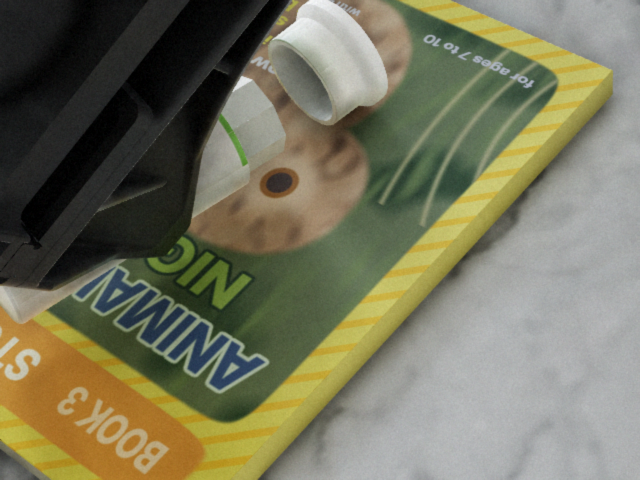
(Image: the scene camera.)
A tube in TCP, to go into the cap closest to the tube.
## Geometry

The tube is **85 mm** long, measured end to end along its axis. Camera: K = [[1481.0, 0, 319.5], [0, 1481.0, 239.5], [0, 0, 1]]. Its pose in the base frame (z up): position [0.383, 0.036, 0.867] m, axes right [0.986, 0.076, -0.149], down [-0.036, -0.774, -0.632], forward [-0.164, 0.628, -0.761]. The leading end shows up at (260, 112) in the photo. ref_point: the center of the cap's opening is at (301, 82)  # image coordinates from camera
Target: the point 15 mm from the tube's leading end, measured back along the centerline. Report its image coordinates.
(215, 140)
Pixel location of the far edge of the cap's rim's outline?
(288, 92)
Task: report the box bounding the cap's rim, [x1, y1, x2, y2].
[271, 44, 332, 120]
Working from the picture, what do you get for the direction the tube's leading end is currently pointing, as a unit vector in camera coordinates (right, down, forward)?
[0.79, -0.52, 0.32]
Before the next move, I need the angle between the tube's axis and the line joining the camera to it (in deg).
71°
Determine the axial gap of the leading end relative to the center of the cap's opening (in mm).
16.4 mm
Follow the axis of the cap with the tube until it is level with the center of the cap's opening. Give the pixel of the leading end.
(306, 78)
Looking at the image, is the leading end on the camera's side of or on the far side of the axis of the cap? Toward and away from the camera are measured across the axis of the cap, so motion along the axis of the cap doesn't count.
Camera's side
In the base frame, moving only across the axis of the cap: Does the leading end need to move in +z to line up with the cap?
No
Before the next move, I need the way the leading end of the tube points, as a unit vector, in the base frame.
[0.75, 0.66, -0.03]
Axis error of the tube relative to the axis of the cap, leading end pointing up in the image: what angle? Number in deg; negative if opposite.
-5
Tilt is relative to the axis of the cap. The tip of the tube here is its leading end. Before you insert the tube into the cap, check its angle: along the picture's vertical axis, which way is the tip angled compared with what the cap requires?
Down
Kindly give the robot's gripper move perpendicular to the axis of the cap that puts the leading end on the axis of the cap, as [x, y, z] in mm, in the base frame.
[-1.9, 2.1, -3.5]
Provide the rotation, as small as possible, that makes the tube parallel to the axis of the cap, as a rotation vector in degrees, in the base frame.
[3, -3, 4]
